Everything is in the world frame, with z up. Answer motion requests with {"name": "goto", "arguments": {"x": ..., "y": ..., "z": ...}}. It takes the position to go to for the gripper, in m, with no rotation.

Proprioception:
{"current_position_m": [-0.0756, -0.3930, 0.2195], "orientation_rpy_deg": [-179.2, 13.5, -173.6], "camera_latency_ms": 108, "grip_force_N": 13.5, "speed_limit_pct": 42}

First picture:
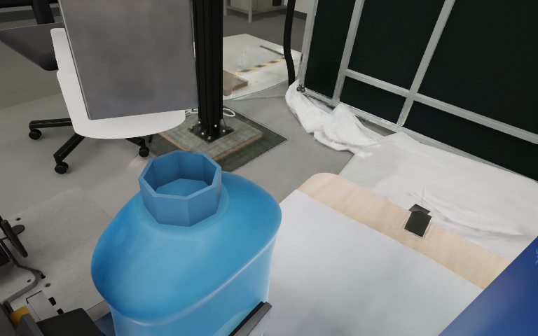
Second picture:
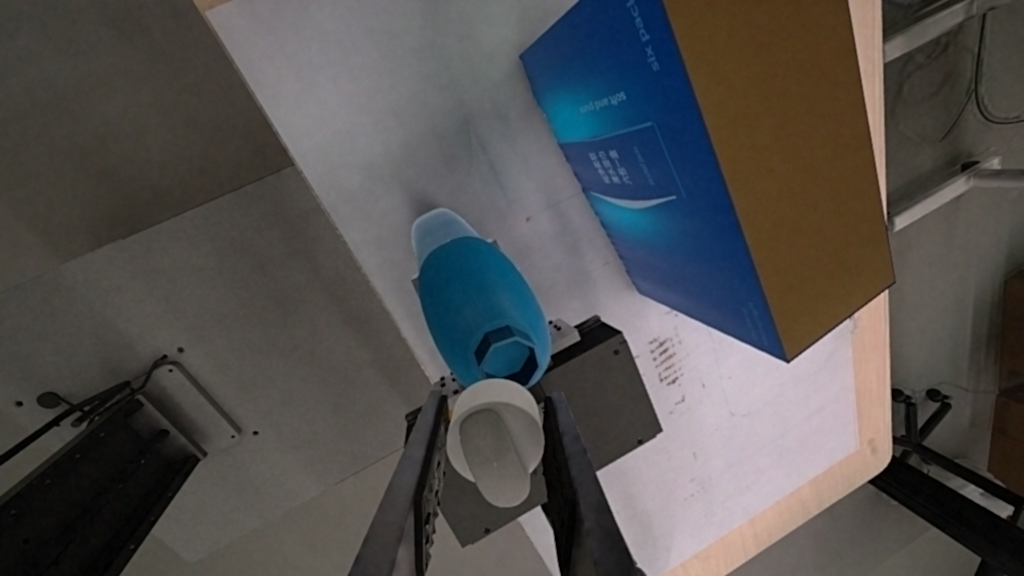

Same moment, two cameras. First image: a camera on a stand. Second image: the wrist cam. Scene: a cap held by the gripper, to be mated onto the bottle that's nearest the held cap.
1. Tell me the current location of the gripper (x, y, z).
[-0.0756, -0.3930, 0.2195]

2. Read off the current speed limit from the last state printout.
42%

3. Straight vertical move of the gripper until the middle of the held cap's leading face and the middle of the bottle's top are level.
{"name": "goto", "arguments": {"x": -0.0756, "y": -0.3930, "z": 0.2037}}

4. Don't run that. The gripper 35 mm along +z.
{"name": "goto", "arguments": {"x": -0.0756, "y": -0.3930, "z": 0.2545}}
